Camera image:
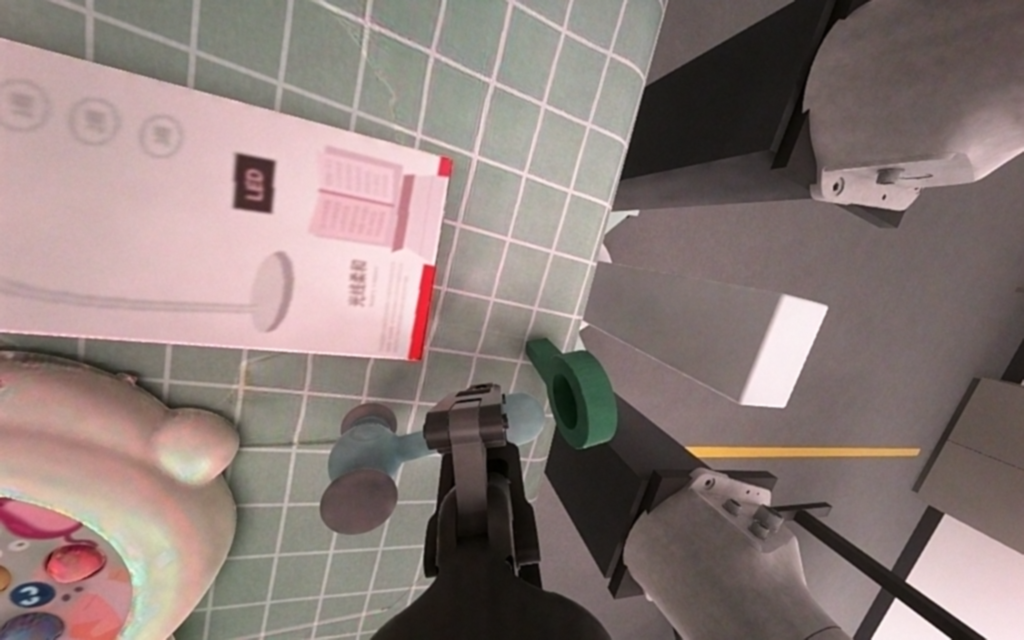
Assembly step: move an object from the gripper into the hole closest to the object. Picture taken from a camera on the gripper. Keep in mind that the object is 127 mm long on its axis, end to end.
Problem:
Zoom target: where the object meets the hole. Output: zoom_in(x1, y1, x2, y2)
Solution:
zoom_in(300, 300, 610, 610)
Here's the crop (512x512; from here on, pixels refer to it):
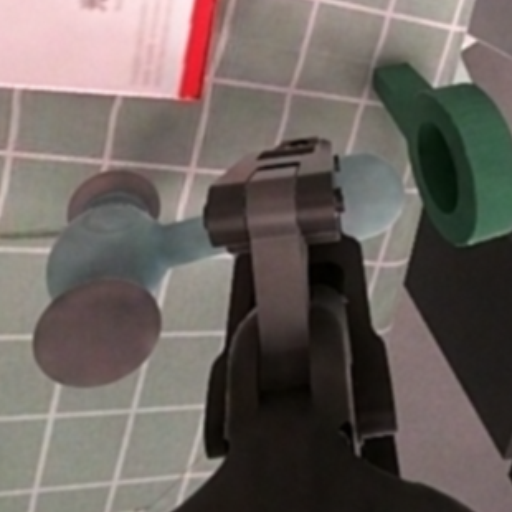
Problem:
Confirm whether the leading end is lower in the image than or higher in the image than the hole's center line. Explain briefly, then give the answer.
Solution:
Leading end at (402, 183), hole at (436, 166)
Gap along the axis ≈ 14.1 mm
Pushed straight in, it lands at (434, 175)
Its miss has a component of 8.4 px down in the image
Scale that way ≈ 2.6 px/mm
Offset = 8.4 / 2.6 = 3.2 mm
Final answer: Lower
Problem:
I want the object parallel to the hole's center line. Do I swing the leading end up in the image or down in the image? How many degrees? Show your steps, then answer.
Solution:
Leading end at (402, 183)
50 mm back along its center line: (278, 215)
If it were straight, that would be at (277, 215)
The difference has a component of 0.5 px down in the image
At about 2.82 px/mm, that's 0.5 / 2.82 = 0.2 mm
Its back end leans asin(0.2 / 50) = 0° that way
Final answer: 0°
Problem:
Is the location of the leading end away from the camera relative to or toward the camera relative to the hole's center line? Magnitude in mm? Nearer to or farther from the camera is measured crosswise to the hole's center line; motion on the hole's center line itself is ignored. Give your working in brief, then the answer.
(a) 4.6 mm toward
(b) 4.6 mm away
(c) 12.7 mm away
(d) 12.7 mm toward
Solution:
Leading end at (402, 183), hole at (436, 166)
Gap along the axis ≈ 14.1 mm
Pushed straight in, it lands at (434, 175)
Its miss has a component of 4.2 px away from the camera
Scale that way ≈ 0.91 px/mm
Offset = 4.2 / 0.91 = 4.6 mm
Final answer: b
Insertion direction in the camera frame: [0.95, -0.16, 0.27]
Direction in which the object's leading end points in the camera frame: [0.95, -0.16, 0.28]
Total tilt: 1°
